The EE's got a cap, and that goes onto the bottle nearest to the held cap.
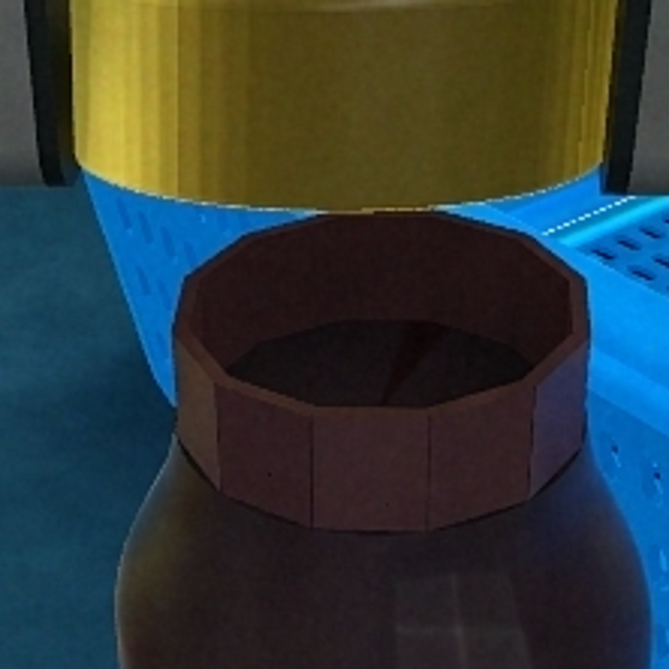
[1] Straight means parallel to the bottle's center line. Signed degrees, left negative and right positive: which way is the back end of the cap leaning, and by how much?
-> +2°
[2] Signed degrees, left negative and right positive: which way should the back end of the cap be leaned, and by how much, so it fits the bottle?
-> -2°
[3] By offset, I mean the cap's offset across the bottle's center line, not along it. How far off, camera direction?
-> 1.7 mm too close to the camera.
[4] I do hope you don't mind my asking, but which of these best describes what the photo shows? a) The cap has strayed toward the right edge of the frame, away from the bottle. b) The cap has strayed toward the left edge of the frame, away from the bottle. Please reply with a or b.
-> b
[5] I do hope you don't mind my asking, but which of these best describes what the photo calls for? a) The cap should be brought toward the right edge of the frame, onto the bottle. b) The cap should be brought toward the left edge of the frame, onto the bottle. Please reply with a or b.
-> a
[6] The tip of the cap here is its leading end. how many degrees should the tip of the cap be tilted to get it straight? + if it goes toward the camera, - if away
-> -14°
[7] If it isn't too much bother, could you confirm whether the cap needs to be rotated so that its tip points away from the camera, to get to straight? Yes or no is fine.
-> Yes
